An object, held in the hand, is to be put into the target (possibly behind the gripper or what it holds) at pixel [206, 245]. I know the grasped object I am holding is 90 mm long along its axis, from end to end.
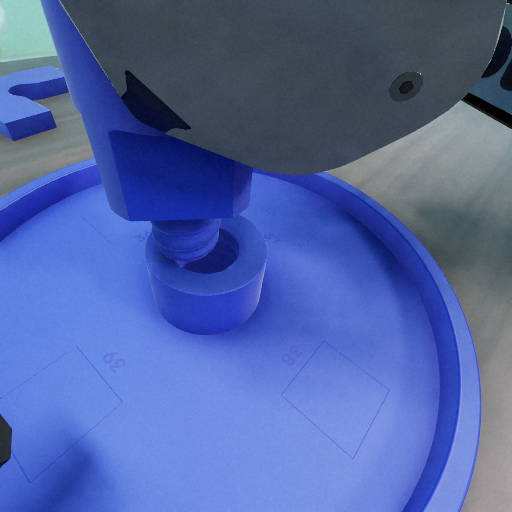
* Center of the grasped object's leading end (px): (187, 245)
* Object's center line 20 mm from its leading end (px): (182, 198)
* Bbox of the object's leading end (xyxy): [160, 228, 212, 264]
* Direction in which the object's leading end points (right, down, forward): [-0.09, 0.69, 0.72]
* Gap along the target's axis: 2 mm
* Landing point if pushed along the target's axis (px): (187, 249)
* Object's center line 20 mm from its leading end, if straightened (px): (183, 198)
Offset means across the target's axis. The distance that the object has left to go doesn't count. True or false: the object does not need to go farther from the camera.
False
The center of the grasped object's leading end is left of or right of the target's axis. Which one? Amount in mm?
7 mm left
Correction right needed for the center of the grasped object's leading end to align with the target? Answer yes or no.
Yes
